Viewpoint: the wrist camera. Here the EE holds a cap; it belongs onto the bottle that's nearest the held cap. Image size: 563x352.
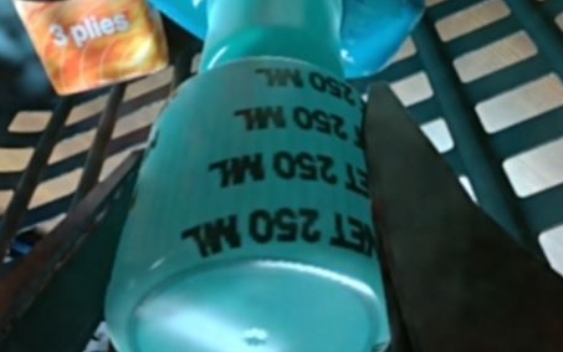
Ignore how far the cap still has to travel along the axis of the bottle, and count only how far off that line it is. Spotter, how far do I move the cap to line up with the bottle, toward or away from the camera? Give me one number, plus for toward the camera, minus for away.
+3 mm
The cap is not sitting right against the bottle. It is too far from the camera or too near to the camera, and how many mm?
Too far from the camera, by 3 mm.
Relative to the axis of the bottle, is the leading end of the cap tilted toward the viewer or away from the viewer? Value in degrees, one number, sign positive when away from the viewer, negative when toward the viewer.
-2
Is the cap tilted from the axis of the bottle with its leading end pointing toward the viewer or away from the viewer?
toward
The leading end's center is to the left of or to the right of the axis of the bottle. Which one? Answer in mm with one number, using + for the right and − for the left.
0
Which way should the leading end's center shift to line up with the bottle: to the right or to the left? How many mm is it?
0 mm
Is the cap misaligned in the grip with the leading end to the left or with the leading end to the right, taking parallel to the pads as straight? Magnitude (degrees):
right, 1 degree
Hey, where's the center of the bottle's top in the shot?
[271, 95]
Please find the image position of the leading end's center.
[268, 142]
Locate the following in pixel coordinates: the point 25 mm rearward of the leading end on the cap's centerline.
[257, 305]
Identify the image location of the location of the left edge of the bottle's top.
[195, 93]
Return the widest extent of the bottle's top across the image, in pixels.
150 px
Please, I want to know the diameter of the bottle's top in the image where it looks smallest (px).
121 px
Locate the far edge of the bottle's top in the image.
[269, 152]
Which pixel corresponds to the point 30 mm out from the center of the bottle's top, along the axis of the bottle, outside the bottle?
[264, 259]
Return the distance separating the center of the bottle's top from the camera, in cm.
8.8 cm
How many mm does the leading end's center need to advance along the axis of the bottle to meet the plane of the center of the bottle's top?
8 mm
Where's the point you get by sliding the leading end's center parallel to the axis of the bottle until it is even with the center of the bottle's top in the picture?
[269, 108]
